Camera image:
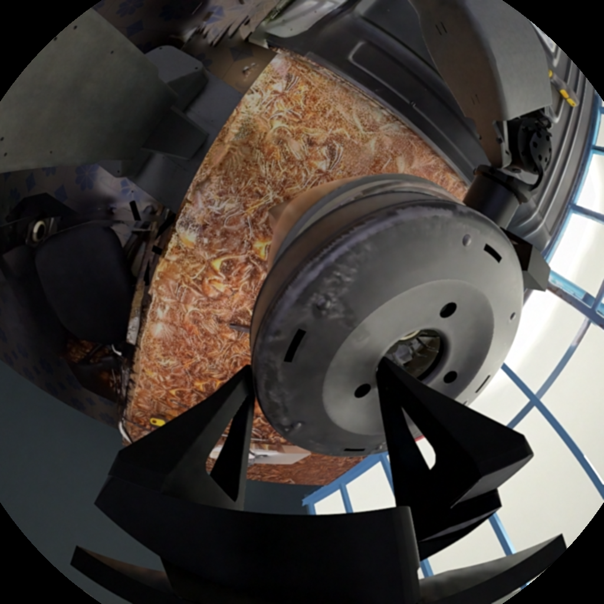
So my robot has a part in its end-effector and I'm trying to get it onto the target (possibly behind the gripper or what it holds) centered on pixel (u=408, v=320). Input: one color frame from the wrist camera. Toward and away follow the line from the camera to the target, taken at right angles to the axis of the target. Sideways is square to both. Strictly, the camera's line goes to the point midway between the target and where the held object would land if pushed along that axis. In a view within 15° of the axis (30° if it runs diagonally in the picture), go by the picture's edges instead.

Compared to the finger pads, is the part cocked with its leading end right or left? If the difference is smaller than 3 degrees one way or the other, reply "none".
Left
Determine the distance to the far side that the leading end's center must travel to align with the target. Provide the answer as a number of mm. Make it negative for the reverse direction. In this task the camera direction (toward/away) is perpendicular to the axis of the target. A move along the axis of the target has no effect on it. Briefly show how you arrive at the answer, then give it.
Leading end at (394, 338), target at (408, 320)
Gap along the axis ≈ 1.8 mm
Pushed straight on, it lands at (392, 336)
Its miss has a component of 2.4 px to the far side
Scale that way ≈ 1.25 px/mm
Offset = 2.4 / 1.25 = 1.9 mm
Answer: -1.9
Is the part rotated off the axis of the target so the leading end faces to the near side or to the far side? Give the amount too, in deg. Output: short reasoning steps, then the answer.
Leading end at (394, 338)
30 mm back along its center line: (420, 374)
If it were straight, that would be at (420, 374)
The difference has a component of 0.7 px to the near side
At about 1.14 px/mm, that's 0.7 / 1.14 = 0.6 mm
Its rear end leans asin(0.6 / 30) = 1° that way, so its leading end points to the far side
Answer: 1 degree to the far side
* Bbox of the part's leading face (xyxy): [249, 190, 493, 425]
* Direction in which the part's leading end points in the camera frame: [-0.13, -0.44, 0.89]
